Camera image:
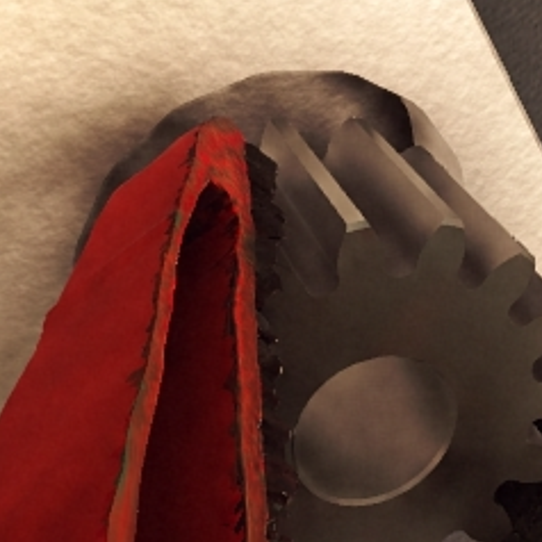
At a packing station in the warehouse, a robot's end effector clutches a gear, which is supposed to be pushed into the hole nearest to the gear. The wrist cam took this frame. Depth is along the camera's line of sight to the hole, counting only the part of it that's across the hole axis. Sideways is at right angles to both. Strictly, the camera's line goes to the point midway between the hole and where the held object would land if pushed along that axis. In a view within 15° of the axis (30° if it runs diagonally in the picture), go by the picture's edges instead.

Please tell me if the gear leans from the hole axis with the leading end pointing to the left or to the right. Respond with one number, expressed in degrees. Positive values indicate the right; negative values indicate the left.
0

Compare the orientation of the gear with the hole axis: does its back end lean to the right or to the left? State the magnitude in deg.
0 degrees

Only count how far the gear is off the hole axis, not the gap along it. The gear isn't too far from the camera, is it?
Yes, it is.

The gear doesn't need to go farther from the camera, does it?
No, it doesn't.

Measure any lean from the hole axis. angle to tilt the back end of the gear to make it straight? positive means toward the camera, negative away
-3°

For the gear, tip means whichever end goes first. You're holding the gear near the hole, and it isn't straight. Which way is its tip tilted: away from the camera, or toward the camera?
away
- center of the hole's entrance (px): (282, 261)
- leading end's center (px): (296, 295)
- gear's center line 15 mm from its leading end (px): (339, 369)
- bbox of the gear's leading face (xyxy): [101, 115, 472, 459]
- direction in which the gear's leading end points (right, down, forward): [-0.32, -0.34, 0.88]
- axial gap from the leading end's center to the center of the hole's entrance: 2.5 mm
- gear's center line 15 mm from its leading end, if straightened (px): (343, 375)
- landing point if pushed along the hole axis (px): (289, 283)
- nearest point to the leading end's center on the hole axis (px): (289, 273)
